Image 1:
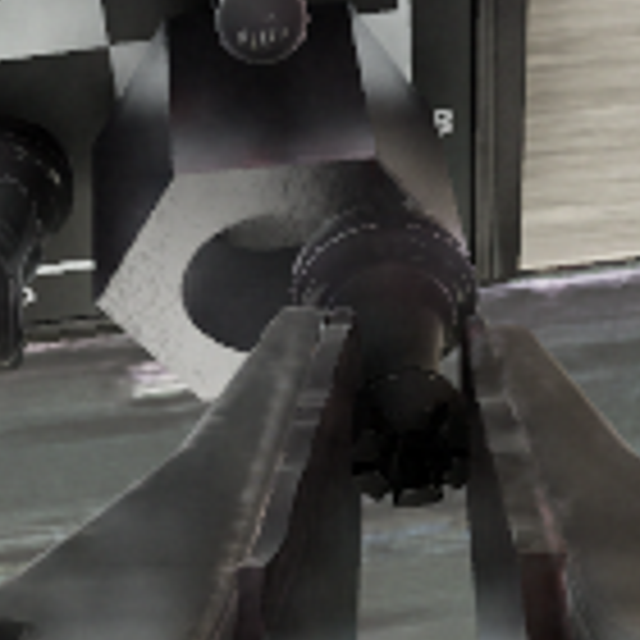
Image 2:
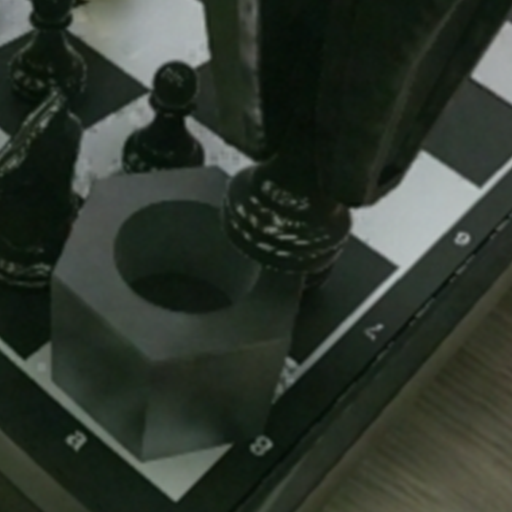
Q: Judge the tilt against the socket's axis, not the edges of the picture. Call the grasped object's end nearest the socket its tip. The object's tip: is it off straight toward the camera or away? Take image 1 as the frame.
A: Away, by 11°.
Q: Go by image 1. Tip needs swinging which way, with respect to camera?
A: Toward the camera.
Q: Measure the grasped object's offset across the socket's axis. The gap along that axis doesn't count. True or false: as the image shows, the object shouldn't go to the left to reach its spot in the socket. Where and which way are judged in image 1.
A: False
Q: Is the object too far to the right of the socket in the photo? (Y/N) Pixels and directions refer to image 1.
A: Y
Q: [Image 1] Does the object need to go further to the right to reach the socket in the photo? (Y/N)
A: N
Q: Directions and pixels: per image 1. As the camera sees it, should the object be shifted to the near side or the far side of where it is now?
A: the far side
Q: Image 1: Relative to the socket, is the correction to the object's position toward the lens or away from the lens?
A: Away from the lens
